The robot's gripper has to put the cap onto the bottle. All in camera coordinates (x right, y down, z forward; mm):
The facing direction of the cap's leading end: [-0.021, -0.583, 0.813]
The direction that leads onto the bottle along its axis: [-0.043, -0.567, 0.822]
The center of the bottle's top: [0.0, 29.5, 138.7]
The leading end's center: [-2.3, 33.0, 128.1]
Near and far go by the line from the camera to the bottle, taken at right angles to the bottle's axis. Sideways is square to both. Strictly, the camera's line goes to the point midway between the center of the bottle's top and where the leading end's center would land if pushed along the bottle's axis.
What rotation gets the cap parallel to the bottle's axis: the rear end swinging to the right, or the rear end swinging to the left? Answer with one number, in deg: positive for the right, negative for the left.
1.3
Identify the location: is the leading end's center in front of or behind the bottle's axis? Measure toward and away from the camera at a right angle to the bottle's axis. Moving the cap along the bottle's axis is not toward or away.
in front
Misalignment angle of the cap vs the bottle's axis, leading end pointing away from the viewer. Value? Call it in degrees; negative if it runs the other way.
-1.0
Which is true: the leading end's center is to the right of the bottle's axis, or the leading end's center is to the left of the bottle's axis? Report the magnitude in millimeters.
left, 3 mm
